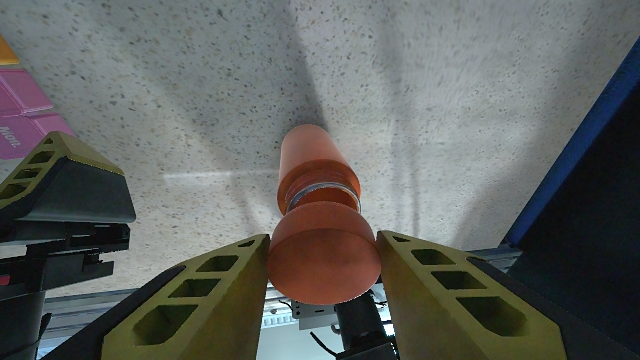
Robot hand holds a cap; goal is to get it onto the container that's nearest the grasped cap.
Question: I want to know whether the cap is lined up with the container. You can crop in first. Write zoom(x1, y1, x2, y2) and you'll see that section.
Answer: zoom(240, 140, 400, 300)
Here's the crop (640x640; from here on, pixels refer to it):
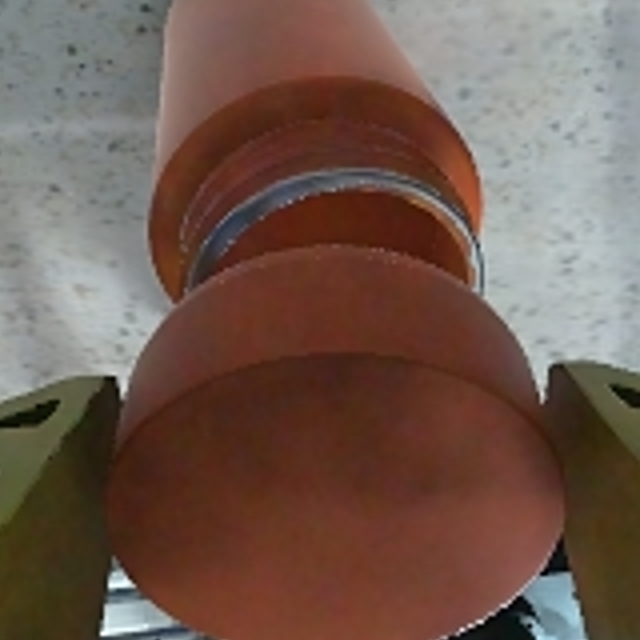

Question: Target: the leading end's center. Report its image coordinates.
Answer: (330, 403)

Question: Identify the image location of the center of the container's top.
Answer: (339, 305)

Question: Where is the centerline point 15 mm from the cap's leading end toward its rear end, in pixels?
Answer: (334, 504)

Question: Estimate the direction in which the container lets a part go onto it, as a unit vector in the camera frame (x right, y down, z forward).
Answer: [-0.14, -0.48, 0.86]

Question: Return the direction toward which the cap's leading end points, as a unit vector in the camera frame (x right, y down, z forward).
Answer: [-0.02, -0.47, 0.88]

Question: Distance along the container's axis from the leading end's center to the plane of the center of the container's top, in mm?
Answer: 9 mm

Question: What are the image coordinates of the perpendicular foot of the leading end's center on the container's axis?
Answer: (351, 353)

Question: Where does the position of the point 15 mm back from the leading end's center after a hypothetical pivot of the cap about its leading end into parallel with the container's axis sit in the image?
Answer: (351, 504)

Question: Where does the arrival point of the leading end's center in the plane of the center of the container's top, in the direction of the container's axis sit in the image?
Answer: (320, 354)

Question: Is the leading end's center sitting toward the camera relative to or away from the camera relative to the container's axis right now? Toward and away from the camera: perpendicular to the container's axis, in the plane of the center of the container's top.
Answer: Away

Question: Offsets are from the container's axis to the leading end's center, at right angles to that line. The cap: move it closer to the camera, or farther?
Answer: Closer

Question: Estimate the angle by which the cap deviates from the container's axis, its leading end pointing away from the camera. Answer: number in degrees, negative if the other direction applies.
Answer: 3

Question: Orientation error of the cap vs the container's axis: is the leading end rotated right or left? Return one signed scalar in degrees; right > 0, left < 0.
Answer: 7

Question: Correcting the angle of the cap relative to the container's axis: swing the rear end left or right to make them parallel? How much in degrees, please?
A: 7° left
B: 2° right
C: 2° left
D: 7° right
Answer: D
